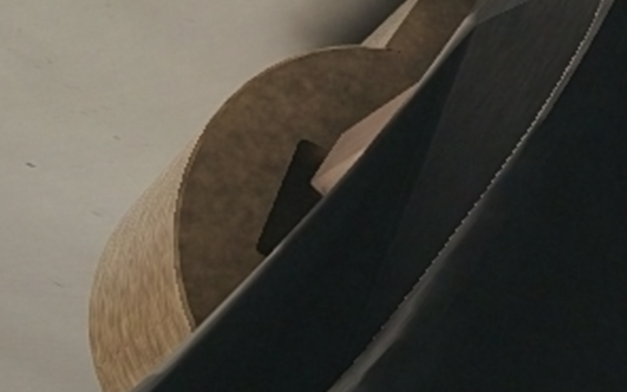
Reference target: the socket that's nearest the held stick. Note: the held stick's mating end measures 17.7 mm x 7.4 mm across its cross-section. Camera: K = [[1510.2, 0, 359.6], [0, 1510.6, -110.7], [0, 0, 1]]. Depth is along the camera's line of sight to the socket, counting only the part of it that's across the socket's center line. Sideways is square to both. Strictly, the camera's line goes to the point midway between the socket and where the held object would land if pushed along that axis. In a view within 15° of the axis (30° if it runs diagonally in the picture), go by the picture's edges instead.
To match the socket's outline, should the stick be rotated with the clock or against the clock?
against
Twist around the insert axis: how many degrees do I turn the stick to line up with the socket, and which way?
13.3°, counterclockwise
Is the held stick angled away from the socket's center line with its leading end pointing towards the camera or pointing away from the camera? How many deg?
12.2° towards
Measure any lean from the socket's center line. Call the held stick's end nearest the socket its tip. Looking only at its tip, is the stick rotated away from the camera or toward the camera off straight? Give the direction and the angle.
Toward the camera, 12.2°
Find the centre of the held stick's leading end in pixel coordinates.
(390, 215)
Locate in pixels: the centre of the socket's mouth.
(379, 243)
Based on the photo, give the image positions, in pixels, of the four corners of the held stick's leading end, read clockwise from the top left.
(342, 132), (470, 246), (440, 301), (307, 184)
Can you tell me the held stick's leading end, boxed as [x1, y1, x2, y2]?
[307, 132, 470, 301]
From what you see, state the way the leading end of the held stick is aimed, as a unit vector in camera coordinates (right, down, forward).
[-0.50, 0.45, 0.74]
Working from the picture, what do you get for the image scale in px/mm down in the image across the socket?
10.1
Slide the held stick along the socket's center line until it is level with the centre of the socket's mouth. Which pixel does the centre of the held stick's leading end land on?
(375, 225)
